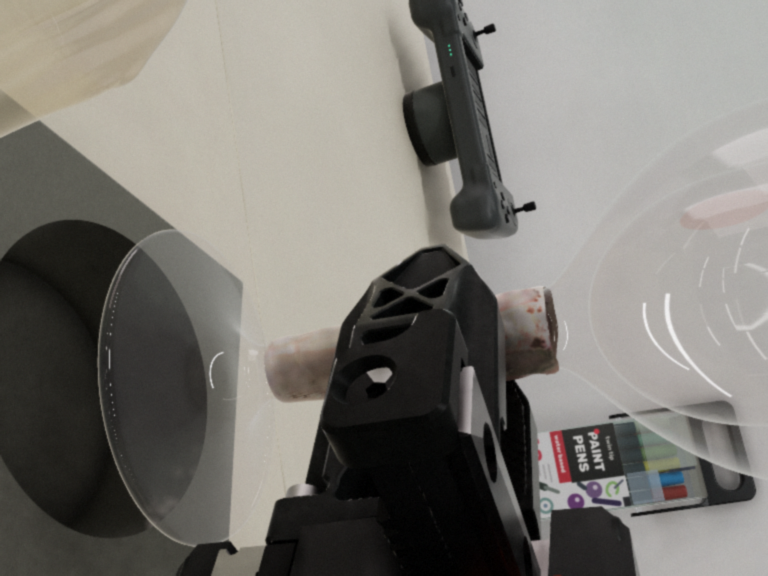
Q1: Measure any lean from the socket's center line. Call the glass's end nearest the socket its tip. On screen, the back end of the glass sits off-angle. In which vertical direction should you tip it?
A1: Up

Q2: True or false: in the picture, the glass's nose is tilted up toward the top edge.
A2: True

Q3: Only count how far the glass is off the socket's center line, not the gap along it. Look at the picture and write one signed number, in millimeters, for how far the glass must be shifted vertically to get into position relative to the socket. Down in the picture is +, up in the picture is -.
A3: -7 mm

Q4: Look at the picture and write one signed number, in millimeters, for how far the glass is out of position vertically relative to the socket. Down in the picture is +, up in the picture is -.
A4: +7 mm

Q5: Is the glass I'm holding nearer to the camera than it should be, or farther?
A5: It's farther than it should be.

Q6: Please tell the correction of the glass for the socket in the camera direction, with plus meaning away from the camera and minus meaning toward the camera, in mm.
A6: -1 mm

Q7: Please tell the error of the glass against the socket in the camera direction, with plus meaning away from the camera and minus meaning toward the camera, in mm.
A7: +1 mm

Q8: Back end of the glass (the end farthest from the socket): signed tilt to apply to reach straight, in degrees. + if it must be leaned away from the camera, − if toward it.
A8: -4°
